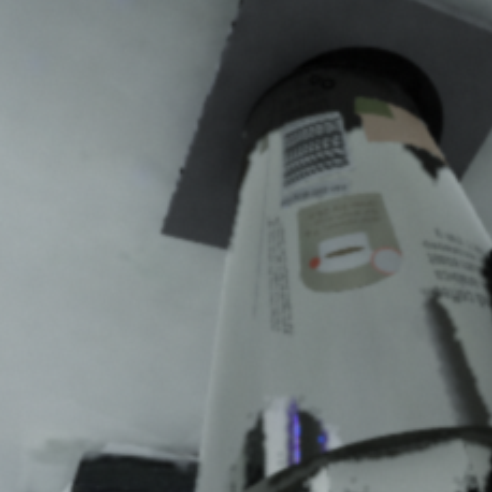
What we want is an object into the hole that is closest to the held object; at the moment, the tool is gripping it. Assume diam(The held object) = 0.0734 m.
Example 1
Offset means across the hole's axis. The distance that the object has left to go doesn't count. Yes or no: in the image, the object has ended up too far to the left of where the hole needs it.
Yes

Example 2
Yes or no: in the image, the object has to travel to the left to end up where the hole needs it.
No

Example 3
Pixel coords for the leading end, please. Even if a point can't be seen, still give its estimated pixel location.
(333, 145)

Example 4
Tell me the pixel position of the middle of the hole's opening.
(353, 132)

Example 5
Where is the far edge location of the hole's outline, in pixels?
(371, 202)

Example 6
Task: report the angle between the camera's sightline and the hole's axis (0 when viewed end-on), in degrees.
32°

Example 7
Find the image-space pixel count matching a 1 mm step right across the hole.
2.5

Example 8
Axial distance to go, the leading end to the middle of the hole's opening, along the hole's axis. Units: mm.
2 mm

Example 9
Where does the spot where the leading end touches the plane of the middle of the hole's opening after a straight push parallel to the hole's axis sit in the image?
(332, 143)

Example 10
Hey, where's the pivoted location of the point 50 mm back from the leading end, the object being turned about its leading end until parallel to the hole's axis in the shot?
(352, 234)
